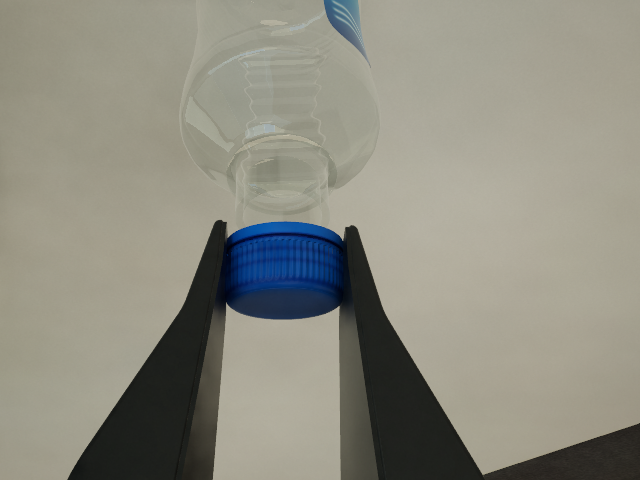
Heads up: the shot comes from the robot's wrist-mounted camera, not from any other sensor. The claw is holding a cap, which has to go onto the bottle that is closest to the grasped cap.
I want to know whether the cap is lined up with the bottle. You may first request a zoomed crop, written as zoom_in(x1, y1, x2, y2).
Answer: zoom_in(140, 140, 340, 340)
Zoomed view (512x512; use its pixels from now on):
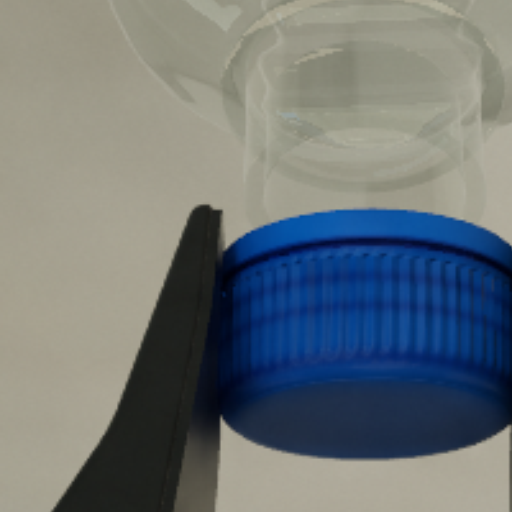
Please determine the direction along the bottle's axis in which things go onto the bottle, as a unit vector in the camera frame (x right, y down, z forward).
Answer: [-0.05, -0.76, 0.65]
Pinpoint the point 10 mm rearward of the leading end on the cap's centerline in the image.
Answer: [370, 360]
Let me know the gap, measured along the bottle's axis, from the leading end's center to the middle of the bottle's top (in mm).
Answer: 10
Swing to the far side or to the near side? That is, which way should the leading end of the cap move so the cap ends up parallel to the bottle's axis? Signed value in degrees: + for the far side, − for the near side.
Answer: 17
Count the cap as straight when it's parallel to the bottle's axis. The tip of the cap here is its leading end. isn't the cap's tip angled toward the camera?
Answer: yes
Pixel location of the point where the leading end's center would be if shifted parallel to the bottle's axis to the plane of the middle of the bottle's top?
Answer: [368, 201]
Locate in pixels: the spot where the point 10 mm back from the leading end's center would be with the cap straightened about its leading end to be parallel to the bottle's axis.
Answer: [371, 346]
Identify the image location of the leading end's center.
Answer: [369, 271]
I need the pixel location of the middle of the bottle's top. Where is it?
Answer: [365, 201]
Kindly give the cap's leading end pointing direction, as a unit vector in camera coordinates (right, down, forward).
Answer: [-0.03, -0.92, 0.39]
